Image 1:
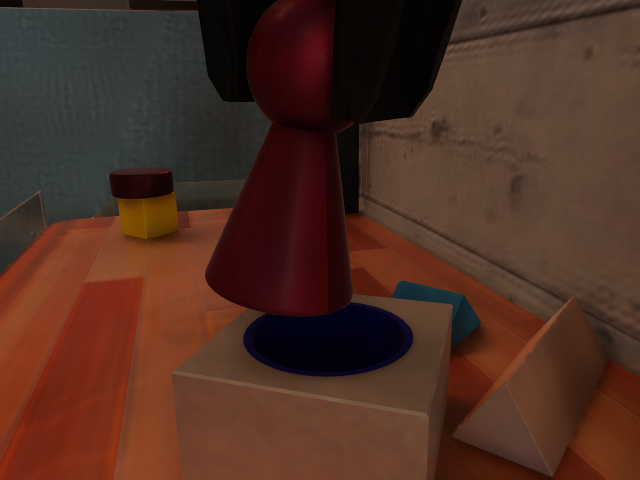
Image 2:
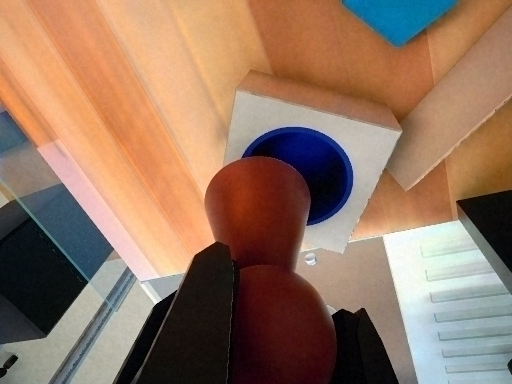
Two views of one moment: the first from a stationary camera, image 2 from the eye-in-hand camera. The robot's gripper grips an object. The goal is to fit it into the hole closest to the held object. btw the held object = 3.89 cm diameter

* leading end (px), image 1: (279, 285)
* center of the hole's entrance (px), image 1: (327, 332)
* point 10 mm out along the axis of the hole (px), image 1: (327, 298)
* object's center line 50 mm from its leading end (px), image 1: (310, 91)
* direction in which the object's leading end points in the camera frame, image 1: [-0.17, 0.95, 0.27]
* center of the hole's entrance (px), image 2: (293, 181)
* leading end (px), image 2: (257, 202)
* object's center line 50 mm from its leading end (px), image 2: (264, 317)
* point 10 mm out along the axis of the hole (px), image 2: (292, 194)
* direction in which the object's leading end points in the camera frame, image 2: [-0.03, -0.53, 0.85]
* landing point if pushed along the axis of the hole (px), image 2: (262, 183)
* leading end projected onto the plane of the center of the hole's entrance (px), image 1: (281, 334)
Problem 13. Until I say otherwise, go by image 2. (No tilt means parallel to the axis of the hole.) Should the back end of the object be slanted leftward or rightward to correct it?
It should be slanted leftward.
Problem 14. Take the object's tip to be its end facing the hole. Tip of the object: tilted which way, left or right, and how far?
11° to the left
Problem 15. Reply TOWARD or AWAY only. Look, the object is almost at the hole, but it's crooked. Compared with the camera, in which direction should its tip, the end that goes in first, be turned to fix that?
TOWARD
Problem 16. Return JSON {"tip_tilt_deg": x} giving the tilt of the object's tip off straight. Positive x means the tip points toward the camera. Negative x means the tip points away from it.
{"tip_tilt_deg": -2}
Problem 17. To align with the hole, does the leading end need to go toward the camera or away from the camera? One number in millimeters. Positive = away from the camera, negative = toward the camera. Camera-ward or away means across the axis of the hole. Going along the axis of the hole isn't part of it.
-3.8
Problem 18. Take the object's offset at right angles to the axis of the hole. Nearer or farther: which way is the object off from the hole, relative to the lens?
Farther
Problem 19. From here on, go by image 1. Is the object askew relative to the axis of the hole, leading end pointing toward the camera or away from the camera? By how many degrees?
away, 1 deg
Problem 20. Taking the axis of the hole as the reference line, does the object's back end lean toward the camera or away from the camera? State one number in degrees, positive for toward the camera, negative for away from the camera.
1
